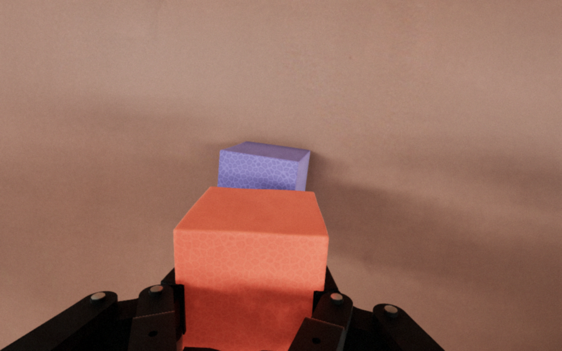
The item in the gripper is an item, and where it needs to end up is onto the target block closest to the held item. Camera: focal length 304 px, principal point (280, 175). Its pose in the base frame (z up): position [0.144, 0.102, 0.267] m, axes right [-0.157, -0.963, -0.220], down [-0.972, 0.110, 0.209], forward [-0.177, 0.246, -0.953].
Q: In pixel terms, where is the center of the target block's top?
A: (254, 195)
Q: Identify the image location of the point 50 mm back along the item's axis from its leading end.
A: (250, 286)
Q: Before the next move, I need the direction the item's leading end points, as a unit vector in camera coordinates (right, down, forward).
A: [0.02, -0.24, 0.97]
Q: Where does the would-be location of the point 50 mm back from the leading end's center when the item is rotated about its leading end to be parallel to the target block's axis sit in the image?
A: (227, 282)
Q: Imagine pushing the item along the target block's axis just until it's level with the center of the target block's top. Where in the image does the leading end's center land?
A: (277, 213)
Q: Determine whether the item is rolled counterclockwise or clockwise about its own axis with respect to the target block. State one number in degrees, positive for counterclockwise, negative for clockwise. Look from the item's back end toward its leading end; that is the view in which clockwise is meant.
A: 4
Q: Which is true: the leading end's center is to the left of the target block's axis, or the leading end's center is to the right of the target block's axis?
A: Right
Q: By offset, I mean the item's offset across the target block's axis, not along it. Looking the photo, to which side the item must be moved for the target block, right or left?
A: Left
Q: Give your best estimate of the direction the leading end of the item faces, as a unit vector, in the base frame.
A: [0.06, 0.20, -0.98]
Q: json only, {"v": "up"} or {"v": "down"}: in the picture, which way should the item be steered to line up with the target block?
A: {"v": "up"}
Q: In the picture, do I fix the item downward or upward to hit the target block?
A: Fix it upward in the picture.
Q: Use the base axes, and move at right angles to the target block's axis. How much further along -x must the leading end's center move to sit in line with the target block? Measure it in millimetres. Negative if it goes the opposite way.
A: -15
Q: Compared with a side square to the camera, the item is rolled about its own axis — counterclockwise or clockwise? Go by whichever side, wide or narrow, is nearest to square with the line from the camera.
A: Counterclockwise
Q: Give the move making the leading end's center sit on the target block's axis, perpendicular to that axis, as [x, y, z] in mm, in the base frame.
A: [15.2, 15.2, 0.0]
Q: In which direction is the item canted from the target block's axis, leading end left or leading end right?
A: Left
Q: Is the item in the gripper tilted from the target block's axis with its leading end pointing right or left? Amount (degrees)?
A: Left, 12°
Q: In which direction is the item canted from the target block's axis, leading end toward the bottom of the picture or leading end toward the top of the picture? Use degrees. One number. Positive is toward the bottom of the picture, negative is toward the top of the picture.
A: -2
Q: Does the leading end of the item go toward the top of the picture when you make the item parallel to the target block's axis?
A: No
